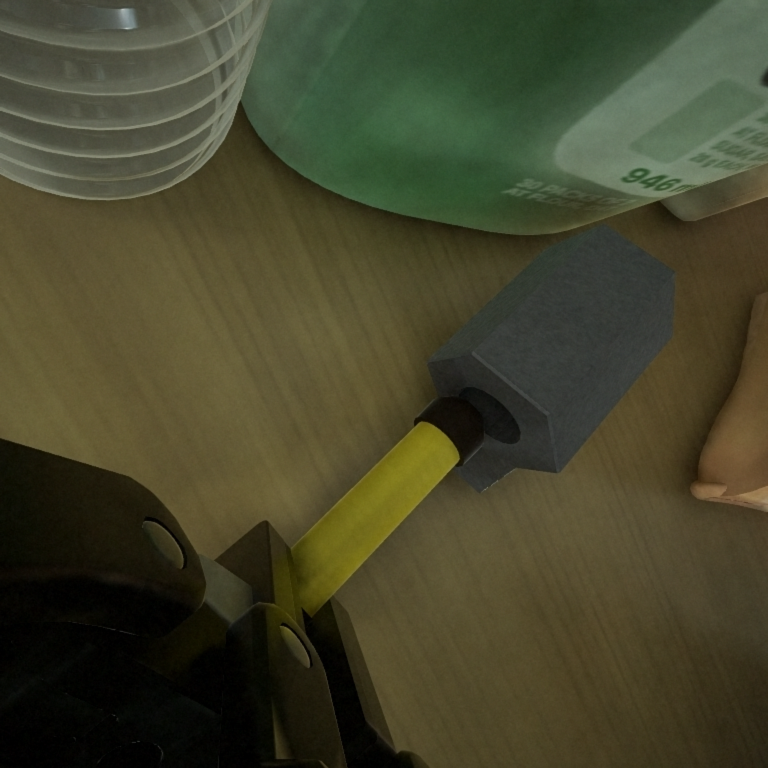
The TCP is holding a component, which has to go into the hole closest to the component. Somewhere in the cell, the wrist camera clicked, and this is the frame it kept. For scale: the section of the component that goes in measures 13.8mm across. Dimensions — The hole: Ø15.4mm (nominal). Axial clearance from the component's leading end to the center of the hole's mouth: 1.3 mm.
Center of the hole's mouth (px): (488, 415)
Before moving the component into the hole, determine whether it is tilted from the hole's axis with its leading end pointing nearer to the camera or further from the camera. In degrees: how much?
1 degree further
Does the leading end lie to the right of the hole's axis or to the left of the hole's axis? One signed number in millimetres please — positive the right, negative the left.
-4
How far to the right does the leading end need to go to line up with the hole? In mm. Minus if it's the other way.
4
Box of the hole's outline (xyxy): [459, 387, 520, 443]
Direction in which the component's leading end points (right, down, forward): [0.69, -0.62, 0.37]
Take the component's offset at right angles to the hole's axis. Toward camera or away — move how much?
4 mm toward the camera.
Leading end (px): (466, 413)
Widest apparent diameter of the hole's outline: 77 px
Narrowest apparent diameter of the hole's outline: 33 px
